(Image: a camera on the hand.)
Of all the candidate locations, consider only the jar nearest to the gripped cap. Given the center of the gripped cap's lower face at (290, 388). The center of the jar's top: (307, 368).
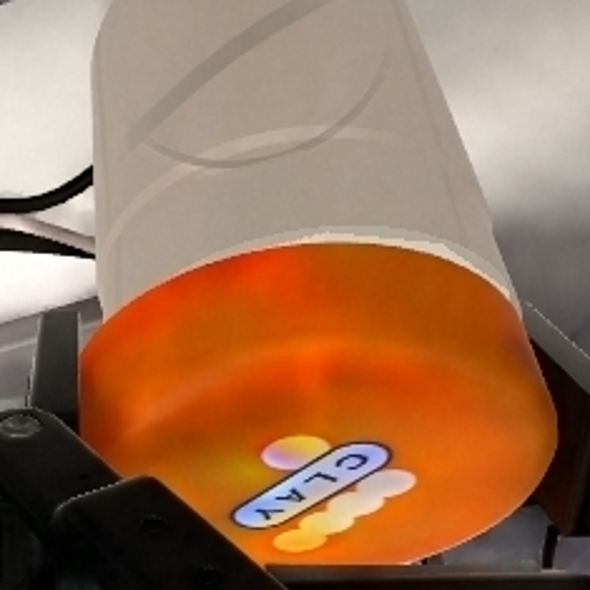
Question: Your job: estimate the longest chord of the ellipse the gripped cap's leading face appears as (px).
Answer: 457
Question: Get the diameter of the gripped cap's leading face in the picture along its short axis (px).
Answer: 247
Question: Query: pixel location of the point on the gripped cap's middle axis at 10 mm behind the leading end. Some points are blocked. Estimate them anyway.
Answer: (300, 442)
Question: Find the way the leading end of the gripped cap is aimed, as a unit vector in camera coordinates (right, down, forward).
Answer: [-0.01, -0.78, 0.63]
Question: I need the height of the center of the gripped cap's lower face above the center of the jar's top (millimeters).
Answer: 3
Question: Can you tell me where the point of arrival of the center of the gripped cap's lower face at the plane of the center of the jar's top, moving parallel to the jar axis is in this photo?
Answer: (287, 372)
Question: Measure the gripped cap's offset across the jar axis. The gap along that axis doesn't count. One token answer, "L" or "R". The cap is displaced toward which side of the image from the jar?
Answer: L
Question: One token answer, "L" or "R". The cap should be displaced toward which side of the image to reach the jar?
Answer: R
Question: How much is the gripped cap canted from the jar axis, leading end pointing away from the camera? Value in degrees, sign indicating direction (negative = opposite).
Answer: -1
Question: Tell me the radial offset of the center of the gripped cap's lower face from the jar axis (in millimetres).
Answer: 3
